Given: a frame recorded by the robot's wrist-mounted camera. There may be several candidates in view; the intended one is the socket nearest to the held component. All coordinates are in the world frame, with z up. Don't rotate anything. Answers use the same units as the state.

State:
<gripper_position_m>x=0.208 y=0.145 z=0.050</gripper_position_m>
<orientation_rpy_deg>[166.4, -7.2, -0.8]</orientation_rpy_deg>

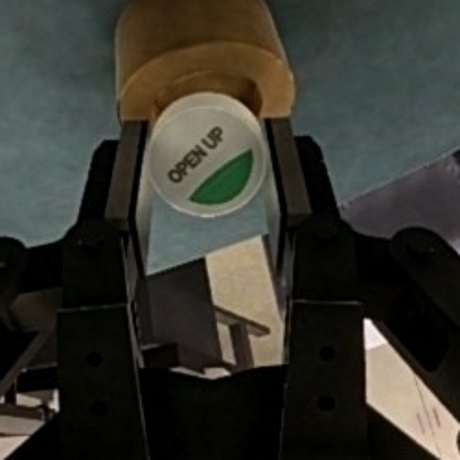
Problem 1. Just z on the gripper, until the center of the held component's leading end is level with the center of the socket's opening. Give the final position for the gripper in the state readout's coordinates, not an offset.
x=0.208 y=0.145 z=0.038
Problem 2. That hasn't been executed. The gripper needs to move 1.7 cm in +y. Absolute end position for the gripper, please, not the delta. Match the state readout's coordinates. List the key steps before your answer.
Now at x=0.208 y=0.145 z=0.050
Move by x=0.000 y=0.017 z=0.000
x: 0.208 + 0.000 = 0.208
y: 0.145 + 0.017 = 0.162
z: 0.050 + 0.000 = 0.050
Answer: x=0.208 y=0.162 z=0.050
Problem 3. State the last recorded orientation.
[166.4, -7.2, -0.8]
